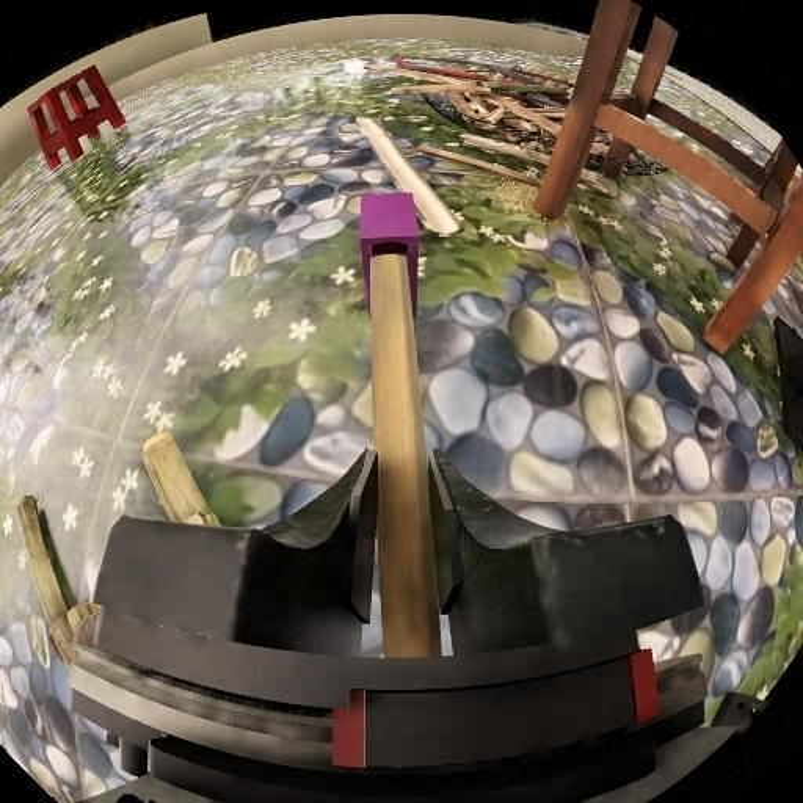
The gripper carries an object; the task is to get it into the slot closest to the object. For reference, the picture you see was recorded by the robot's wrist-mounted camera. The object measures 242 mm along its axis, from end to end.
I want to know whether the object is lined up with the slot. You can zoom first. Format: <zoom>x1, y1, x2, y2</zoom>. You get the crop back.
<zoom>310, 220, 470, 380</zoom>
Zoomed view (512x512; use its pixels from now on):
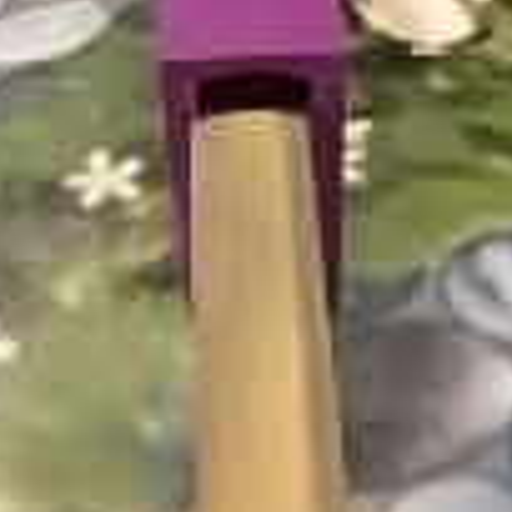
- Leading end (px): [249, 125]
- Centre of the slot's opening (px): [252, 89]
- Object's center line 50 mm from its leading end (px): [260, 323]
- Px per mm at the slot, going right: 5.0
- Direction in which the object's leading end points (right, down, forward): [-0.06, -0.89, 0.46]
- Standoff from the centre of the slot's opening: 15.7 mm
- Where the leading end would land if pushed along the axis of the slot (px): [246, 75]
